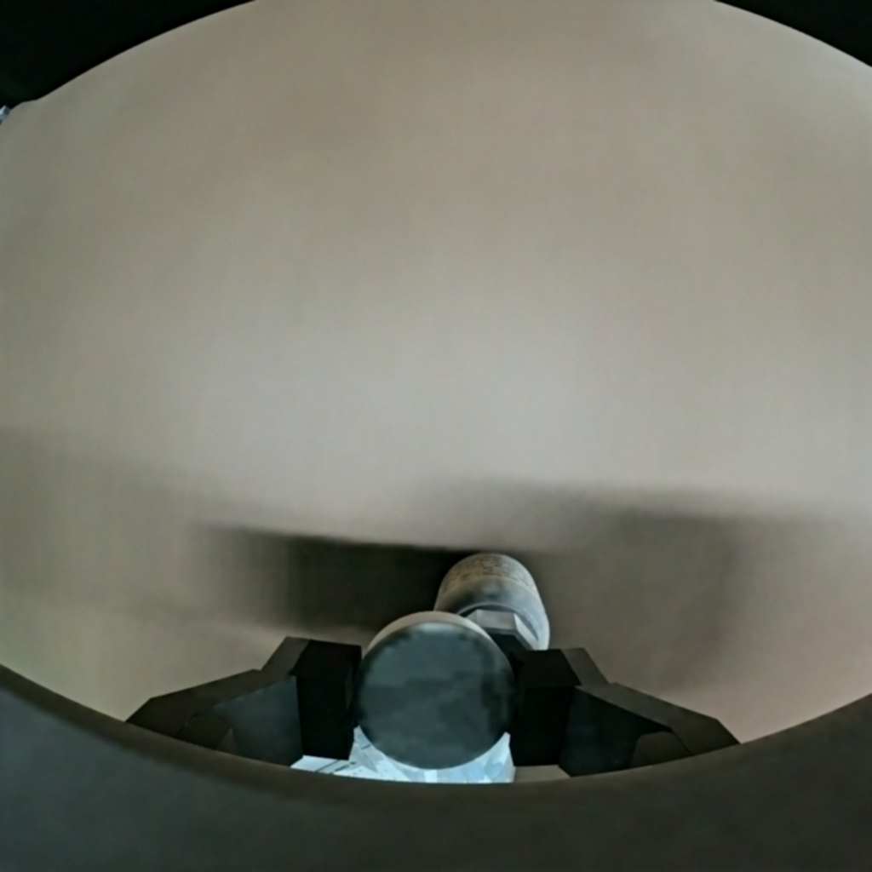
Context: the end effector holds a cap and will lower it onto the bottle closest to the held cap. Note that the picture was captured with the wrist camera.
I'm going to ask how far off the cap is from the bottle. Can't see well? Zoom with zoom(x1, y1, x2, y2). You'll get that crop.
zoom(260, 430, 650, 820)
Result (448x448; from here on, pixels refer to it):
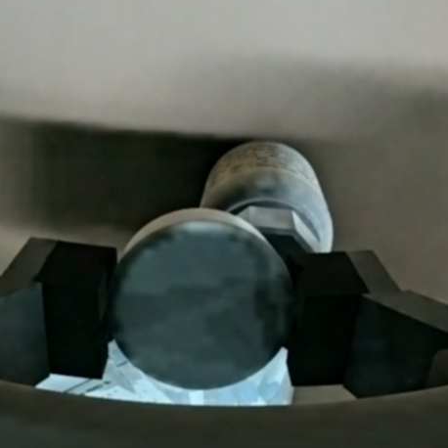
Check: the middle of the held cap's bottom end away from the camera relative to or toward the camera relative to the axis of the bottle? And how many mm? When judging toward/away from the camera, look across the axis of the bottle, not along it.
4.0 mm toward
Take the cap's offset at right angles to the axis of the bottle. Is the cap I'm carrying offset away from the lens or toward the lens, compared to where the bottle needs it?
It's offset toward the lens.
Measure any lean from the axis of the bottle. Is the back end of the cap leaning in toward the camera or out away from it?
toward
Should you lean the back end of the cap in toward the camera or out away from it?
away
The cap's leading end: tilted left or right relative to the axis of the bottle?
left
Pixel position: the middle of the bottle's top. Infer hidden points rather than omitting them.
[264, 275]
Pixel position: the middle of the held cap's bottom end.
[198, 286]
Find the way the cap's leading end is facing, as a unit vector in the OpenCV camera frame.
[-0.04, 0.24, 0.97]
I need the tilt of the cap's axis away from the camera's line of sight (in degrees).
17
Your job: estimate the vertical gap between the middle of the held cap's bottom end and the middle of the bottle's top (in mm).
13.1
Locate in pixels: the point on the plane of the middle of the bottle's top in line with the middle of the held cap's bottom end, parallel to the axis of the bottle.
[205, 254]
